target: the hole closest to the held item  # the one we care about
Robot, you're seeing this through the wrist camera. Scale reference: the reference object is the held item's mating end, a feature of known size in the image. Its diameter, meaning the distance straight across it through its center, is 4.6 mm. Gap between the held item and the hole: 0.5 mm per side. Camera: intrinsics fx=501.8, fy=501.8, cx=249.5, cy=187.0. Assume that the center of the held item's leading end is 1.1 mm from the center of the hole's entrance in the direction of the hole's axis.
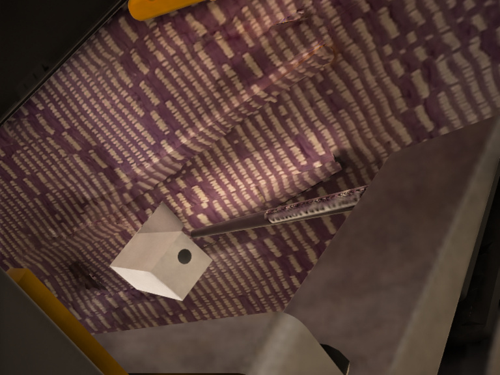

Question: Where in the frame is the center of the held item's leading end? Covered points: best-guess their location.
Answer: (192, 234)

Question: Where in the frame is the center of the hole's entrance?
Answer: (184, 256)

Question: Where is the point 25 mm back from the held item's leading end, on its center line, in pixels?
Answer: (225, 227)

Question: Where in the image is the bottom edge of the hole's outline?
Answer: (184, 263)

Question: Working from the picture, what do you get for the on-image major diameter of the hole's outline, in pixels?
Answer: 14

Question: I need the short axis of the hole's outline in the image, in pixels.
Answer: 13

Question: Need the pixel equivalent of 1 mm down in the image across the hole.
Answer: 2.5

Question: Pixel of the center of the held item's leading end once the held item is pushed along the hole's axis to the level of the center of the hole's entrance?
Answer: (191, 234)

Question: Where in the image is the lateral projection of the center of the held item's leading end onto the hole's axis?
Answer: (185, 256)

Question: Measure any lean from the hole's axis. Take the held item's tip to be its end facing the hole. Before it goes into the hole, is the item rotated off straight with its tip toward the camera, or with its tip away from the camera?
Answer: It's rotated with its tip toward the camera.

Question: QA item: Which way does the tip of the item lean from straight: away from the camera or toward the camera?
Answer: The tip leans 4° toward the camera.

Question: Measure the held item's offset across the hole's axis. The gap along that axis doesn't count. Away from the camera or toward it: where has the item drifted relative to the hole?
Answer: Away from it

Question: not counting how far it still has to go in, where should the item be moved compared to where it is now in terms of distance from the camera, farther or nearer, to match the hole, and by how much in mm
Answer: nearer, 2.7 mm

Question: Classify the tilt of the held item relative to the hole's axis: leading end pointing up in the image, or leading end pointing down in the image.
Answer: down

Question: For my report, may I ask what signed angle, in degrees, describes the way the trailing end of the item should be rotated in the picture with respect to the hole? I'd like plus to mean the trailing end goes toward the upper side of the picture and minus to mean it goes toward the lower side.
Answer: -5°

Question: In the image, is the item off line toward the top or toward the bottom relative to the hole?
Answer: Toward the top

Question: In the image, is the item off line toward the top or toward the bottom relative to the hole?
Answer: Toward the top
